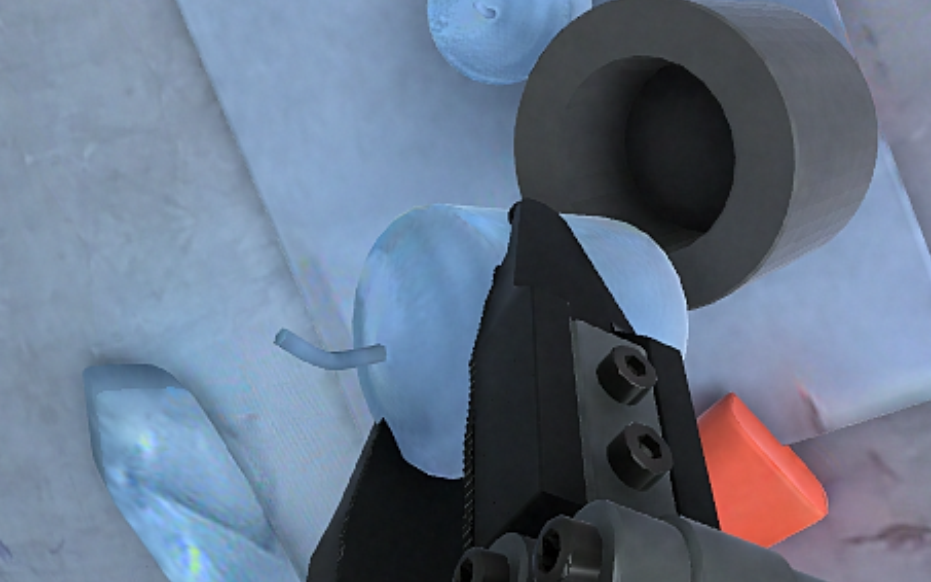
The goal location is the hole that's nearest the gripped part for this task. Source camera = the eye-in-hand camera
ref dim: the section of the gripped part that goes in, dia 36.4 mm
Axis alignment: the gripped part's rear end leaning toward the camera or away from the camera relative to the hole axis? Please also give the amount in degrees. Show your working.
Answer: If it were straight, the gripped part would be seen about 34° from end-on
It's seen about 39° from end-on
Its rear end leans 39 - 34 = 5° away from the camera, so its leading end points toward the camera
Answer: Away, 5 degrees

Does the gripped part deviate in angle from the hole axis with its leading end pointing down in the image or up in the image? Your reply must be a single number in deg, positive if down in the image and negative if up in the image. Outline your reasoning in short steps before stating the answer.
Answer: Leading end at (610, 316)
50 mm back along its center line: (374, 346)
If it were straight, that would be at (410, 405)
The difference has a component of 64.8 px up in the image
At about 7.74 px/mm, that's 64.8 / 7.74 = 8.4 mm
Its rear end leans asin(8.4 / 50) = 10° that way, so its leading end points down in the image
Answer: 10

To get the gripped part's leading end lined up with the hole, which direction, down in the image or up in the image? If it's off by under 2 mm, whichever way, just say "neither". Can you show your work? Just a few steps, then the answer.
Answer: Leading end at (610, 316), hole at (639, 156)
Gap along the axis ≈ 23.9 mm
Pushed straight in, it lands at (674, 287)
Its miss has a component of 135.0 px down in the image
Scale that way ≈ 5.25 px/mm
Offset = 135.0 / 5.25 = 25.7 mm
Answer: Up
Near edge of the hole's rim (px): (729, 123)
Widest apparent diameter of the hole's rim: 202 px
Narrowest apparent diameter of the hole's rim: 177 px
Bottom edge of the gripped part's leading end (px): (631, 414)
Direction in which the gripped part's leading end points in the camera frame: [0.72, 0.02, 0.70]
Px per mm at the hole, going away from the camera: 4.6
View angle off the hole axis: 30 degrees
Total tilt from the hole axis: 11 degrees
